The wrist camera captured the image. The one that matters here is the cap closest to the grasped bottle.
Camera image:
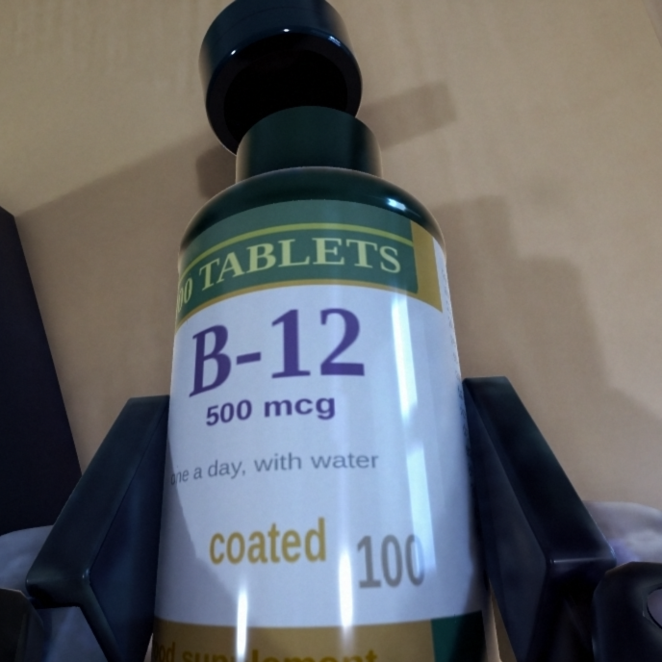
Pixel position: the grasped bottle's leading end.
[308, 166]
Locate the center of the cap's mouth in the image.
[286, 108]
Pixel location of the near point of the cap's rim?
[271, 51]
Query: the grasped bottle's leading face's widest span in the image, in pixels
145 px
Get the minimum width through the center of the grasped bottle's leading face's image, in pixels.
106 px
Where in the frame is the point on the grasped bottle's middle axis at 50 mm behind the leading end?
[315, 389]
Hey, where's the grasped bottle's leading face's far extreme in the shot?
[319, 211]
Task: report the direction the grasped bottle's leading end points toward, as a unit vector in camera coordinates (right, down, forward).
[-0.03, -0.94, 0.34]
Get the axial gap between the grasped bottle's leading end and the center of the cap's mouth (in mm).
26.5 mm
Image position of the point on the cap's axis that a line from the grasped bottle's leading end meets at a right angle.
[307, 194]
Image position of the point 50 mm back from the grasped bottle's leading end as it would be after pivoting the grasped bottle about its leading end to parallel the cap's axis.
[365, 383]
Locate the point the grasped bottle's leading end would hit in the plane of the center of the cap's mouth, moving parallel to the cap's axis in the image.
[285, 76]
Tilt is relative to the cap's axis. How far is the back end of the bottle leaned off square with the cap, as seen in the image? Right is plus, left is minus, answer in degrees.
-10°
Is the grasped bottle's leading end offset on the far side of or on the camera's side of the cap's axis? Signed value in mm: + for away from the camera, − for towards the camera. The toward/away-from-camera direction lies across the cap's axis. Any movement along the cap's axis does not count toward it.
-8.6
